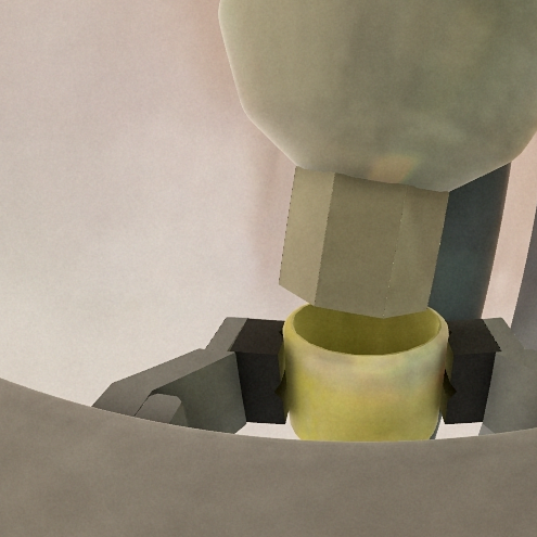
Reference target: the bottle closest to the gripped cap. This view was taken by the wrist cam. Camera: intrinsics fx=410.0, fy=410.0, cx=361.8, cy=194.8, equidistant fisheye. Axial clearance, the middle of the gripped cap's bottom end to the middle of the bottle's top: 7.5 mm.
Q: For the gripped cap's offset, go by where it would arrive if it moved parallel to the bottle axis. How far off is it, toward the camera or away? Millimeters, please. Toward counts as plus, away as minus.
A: -5.6 mm
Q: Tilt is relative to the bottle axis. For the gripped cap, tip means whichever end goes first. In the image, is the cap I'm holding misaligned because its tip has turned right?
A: No
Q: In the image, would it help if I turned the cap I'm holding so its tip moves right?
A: Yes
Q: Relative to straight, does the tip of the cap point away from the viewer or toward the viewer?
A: toward
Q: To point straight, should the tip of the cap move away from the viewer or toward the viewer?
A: away
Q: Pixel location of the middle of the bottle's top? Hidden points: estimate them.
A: (354, 290)
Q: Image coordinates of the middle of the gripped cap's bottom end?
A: (366, 320)
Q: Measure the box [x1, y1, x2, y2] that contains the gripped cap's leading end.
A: [282, 292, 448, 360]
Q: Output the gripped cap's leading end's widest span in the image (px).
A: 167
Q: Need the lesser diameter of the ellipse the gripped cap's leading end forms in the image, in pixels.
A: 68
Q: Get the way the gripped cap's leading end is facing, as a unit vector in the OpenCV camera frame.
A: [0.02, -0.99, -0.11]
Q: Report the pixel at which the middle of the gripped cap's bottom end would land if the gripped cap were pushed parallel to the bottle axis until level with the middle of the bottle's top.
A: (372, 285)
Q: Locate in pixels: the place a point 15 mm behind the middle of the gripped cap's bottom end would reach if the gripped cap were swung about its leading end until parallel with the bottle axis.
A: (354, 383)
